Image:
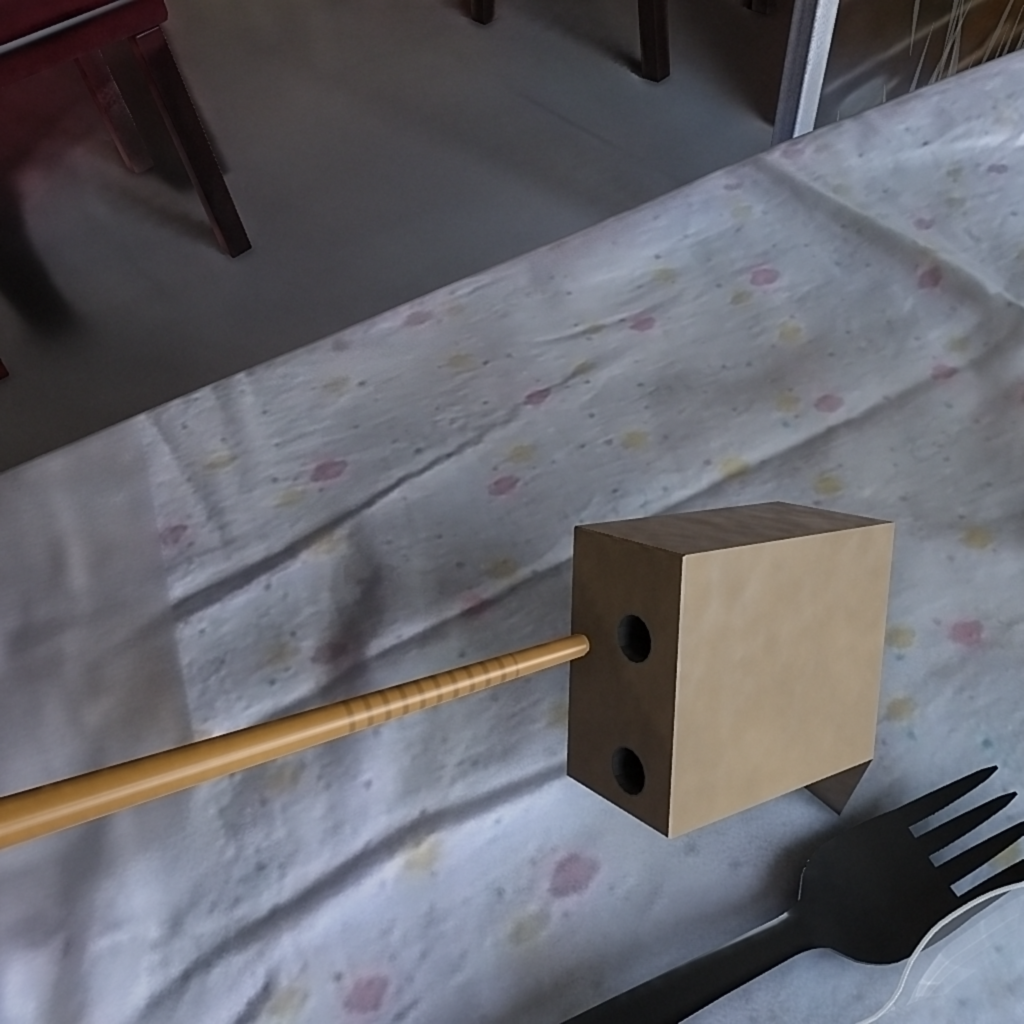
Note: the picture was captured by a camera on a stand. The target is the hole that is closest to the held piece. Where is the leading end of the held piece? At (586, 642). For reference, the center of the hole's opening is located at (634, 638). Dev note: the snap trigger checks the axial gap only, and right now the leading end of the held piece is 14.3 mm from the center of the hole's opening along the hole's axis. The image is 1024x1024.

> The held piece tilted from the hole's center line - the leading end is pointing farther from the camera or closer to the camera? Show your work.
If it were straight, the held piece would be seen about 52° from end-on
It's seen about 59° from end-on
Its rear end leans 59 - 52 = 7° farther from the camera, so its leading end points closer to the camera
Final answer: closer
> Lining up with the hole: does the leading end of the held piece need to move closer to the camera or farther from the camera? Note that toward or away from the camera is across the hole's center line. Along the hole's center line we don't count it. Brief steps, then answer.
Leading end at (586, 642), hole at (634, 638)
Gap along the axis ≈ 14.3 mm
Pushed straight in, it lands at (651, 628)
Its miss has a component of 19.2 px closer to the camera
Scale that way ≈ 3.81 px/mm
Offset = 19.2 / 3.81 = 5.0 mm
Final answer: farther
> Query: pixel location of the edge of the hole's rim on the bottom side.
(639, 663)
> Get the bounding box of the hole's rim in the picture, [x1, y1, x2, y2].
[617, 614, 651, 663]
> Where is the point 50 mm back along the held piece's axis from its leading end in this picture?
(288, 734)
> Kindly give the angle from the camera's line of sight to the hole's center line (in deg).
49 degrees
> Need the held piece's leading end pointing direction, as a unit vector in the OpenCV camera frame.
[0.86, -0.18, 0.48]
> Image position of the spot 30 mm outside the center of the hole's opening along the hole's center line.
(492, 670)
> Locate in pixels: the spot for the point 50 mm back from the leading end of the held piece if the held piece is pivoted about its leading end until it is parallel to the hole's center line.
(294, 705)
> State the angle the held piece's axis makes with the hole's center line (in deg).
8 degrees
